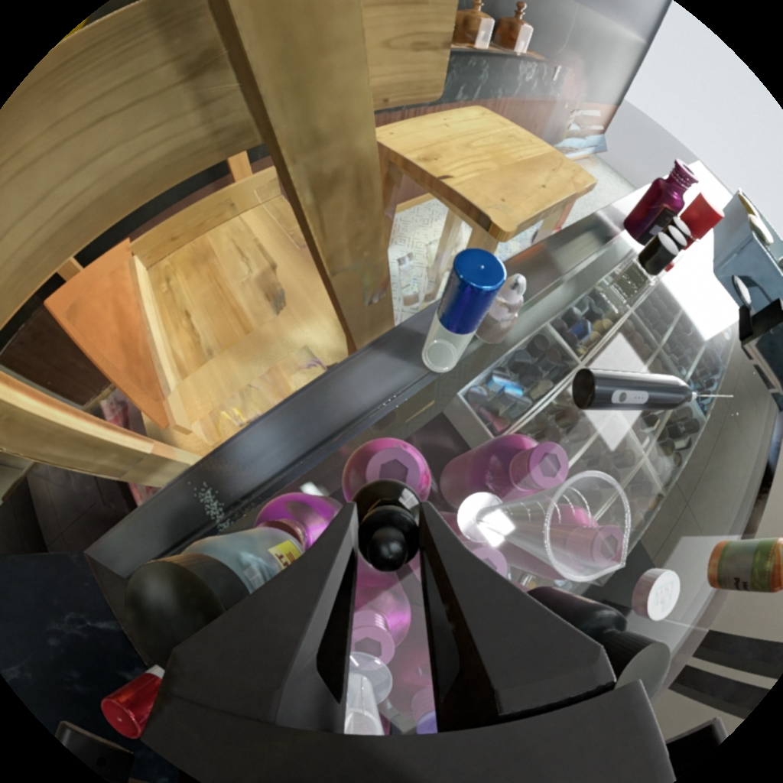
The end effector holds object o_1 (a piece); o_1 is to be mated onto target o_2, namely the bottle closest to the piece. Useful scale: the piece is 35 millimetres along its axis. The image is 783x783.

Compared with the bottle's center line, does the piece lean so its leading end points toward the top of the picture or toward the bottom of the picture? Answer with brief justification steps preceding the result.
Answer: Leading end at x=388, y=533
30 mm back along its center line: x=387, y=553
If it were straight, that would be at x=394, y=543
The difference has a component of 10.2 px toward the bottom of the picture
At about 3.36 px/mm, that's 10.2 / 3.36 = 3.0 mm
Its tail end leans asin(3.0 / 30) = 6° that way, so its leading end points toward the top of the picture
Final answer: Up
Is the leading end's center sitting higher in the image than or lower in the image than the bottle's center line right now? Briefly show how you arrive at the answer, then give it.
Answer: Leading end at x=388, y=533, bottle at x=389, y=520
Gap along the axis ≈ 1.5 mm
Pushed straight on, it lands at x=388, y=533
Its miss has a component of 12.7 px toward the bottom of the picture
Scale that way ≈ 2.58 px/mm
Offset = 12.7 / 2.58 = 4.9 mm
Final answer: Lower
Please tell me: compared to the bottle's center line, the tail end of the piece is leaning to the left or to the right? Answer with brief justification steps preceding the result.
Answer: Leading end at x=388, y=533
30 mm back along its center line: x=387, y=553
If it were straight, that would be at x=394, y=543
The difference has a component of 7.4 px to the left
At about 3.52 px/mm, that's 7.4 / 3.52 = 2.1 mm
Its tail end leans asin(2.1 / 30) = 4° that way, so its leading end points to the right
Final answer: Left
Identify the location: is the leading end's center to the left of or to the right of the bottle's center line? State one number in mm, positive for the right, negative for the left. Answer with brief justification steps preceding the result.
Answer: Leading end at x=388, y=533, bottle at x=389, y=520
Gap along the axis ≈ 1.5 mm
Pushed straight on, it lands at x=388, y=533
Its miss has a component of 0.9 px to the left
Scale that way ≈ 2.66 px/mm
Offset = 0.9 / 2.66 = 0.3 mm
Final answer: -0.3
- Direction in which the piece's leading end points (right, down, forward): [0.01, 0.22, 0.98]
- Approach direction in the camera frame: [-0.06, 0.32, 0.95]
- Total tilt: 7 deg
